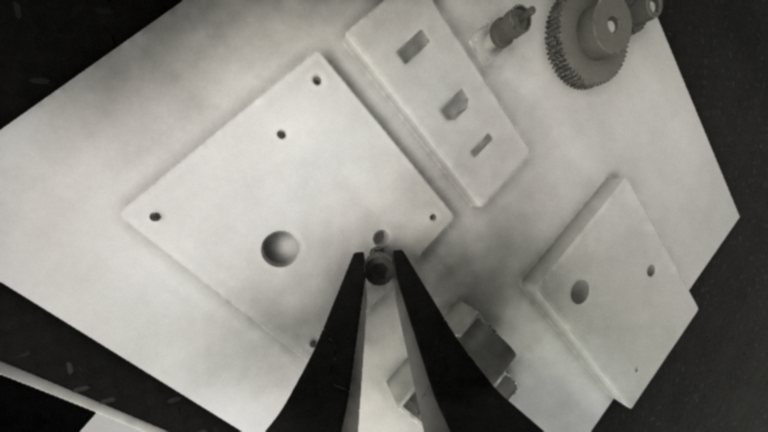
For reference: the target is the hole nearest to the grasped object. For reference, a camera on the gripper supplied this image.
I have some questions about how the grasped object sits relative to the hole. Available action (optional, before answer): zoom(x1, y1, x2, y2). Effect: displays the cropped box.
zoom(310, 190, 410, 290)
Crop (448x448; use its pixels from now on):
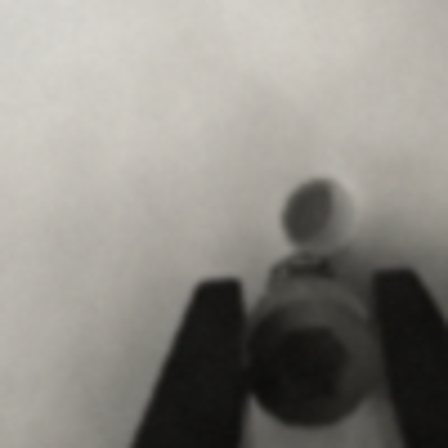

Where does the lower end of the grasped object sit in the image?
[301, 285]

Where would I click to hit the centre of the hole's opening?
[320, 217]

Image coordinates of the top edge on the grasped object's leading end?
[301, 251]

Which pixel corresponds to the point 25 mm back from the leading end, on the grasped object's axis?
[310, 352]

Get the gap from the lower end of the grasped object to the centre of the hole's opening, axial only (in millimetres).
2.7 mm

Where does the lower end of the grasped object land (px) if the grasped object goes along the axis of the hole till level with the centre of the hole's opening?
[295, 280]

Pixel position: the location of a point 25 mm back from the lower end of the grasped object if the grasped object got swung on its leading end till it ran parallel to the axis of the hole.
[375, 342]

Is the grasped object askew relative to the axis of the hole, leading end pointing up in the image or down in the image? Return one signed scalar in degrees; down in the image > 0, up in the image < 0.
-2

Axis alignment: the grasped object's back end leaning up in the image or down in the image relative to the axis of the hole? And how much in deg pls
down, 2°

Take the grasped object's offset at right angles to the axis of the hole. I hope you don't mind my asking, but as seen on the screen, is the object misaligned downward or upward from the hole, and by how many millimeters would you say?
Downward, 7.4 mm

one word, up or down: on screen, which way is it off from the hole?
down

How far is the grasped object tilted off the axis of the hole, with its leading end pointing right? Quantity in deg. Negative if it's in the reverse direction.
15

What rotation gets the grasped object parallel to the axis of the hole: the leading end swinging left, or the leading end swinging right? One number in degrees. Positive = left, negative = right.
15
